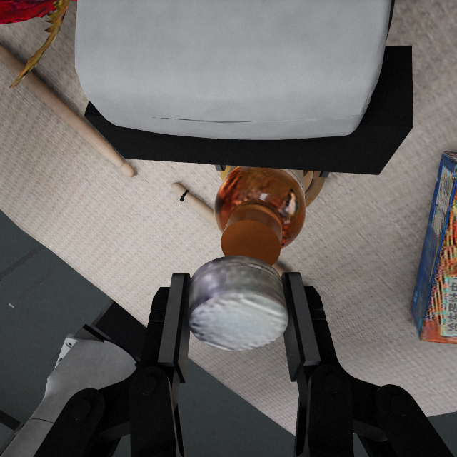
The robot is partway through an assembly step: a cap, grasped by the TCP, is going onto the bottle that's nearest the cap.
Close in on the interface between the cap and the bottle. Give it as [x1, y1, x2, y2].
[100, 180, 290, 370]
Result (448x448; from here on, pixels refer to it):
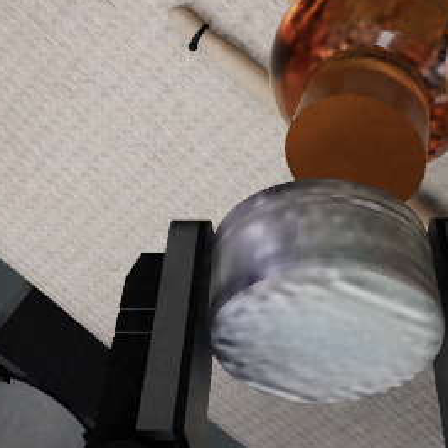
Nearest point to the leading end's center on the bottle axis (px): (320, 269)
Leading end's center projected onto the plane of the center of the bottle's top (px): (354, 145)
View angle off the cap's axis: 50°
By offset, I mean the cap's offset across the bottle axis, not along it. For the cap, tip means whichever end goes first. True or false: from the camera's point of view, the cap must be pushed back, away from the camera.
True
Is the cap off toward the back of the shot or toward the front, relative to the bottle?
Toward the front
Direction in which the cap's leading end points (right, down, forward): [-0.01, -0.62, 0.78]
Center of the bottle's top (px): (353, 157)
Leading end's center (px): (320, 255)
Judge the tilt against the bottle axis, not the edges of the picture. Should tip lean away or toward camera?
away
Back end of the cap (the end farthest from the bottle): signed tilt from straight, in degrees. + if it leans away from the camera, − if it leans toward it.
5°
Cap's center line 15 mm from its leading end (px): (322, 324)
